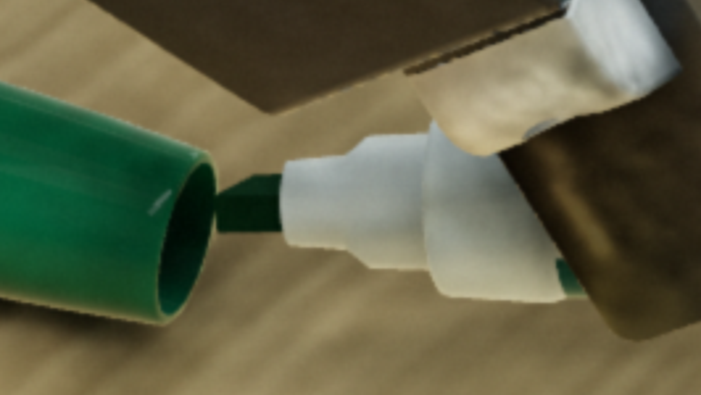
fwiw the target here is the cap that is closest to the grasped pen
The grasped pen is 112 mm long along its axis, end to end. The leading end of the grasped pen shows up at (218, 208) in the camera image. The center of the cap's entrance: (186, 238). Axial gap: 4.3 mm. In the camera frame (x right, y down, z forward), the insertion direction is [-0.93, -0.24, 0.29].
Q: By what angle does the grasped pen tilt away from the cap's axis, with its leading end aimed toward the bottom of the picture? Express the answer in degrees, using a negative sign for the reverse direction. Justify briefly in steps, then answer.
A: Leading end at (218, 208)
20 mm back along its center line: (449, 205)
If it were straight, that would be at (439, 265)
The difference has a component of 60.1 px toward the top of the picture
At about 11.86 px/mm, that's 60.1 / 11.86 = 5.1 mm
Its back end leans asin(5.1 / 20) = 15° that way, so its leading end points toward the bottom of the picture
Answer: 15

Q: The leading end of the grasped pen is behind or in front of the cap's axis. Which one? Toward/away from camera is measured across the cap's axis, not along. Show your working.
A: Leading end at (218, 208), cap at (186, 238)
Gap along the axis ≈ 4.3 mm
Pushed straight in, it lands at (171, 195)
Its miss has a component of 25.7 px toward the viewer
Scale that way ≈ 3.25 px/mm
Offset = 25.7 / 3.25 = 7.9 mm
Answer: in front
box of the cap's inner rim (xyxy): [157, 163, 215, 314]
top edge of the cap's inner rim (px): (206, 162)
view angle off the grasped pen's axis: 76 degrees
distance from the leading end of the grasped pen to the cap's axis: 8.6 mm
